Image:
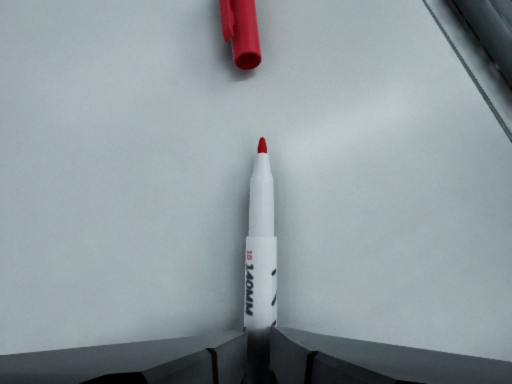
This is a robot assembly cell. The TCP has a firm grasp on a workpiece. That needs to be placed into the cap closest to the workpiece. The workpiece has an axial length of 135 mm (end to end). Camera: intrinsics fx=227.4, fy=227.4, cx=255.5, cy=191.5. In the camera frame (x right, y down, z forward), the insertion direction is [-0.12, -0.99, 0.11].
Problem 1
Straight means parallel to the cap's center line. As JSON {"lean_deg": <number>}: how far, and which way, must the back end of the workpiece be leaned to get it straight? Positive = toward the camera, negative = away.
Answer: {"lean_deg": -4}

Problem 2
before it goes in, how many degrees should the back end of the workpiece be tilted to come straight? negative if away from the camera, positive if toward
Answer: -4°

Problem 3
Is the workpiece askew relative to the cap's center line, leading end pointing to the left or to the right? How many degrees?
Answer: Right, 8°

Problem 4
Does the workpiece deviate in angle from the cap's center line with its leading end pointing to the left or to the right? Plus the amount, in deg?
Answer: Right, 8°

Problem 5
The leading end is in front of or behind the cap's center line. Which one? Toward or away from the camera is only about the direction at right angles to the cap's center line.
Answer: In front

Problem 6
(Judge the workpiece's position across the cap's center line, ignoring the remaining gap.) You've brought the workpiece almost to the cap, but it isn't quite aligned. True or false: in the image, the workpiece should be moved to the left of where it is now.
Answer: True

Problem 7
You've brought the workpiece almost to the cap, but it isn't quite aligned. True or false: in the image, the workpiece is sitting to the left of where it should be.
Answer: False
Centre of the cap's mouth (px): (247, 61)
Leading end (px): (262, 137)
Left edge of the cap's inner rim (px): (236, 63)
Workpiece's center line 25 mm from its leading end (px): (261, 206)
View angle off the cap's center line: 54°
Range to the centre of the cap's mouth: 10.2 cm
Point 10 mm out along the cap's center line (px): (251, 85)
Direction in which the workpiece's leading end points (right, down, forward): [0.01, -0.98, 0.18]
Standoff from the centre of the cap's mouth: 31.9 mm
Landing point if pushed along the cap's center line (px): (251, 55)
